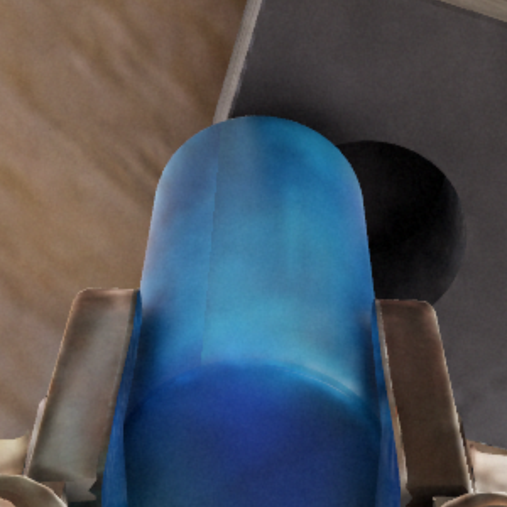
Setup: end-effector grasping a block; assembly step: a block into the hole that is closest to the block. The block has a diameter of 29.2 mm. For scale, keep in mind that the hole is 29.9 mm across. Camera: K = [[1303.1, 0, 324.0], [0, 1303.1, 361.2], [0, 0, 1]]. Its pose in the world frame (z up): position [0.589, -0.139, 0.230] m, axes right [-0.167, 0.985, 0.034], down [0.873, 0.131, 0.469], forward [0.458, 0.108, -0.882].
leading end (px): [259, 210]
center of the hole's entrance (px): [364, 239]
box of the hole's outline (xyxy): [261, 141, 466, 331]
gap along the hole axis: 3.5 mm
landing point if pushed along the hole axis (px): [259, 201]

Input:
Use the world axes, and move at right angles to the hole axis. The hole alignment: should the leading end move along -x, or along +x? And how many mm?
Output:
3.5 mm +x

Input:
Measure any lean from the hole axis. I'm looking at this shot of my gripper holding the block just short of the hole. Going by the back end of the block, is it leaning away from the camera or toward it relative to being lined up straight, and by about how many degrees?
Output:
Away from the camera, 6°

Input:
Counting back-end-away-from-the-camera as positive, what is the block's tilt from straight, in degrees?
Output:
6 degrees

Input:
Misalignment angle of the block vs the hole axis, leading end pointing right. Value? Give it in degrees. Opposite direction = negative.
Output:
1

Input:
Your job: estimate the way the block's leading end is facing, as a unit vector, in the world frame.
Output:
[-0.10, -0.01, -0.99]

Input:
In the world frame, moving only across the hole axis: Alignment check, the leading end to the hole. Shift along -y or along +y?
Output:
+y

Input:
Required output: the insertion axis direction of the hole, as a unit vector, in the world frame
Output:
[0.00, 0.00, -1.00]

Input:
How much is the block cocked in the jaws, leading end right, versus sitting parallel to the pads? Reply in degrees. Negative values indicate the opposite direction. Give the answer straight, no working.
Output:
0

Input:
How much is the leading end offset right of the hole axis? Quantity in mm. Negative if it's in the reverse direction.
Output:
-14.7

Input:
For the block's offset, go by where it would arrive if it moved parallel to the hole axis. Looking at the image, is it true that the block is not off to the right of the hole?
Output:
Yes

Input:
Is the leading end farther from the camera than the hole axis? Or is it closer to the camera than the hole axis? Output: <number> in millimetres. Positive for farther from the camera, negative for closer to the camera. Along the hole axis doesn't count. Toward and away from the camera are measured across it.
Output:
-7.0

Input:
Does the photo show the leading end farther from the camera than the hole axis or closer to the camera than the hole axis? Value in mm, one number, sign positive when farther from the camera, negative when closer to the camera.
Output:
-7.0
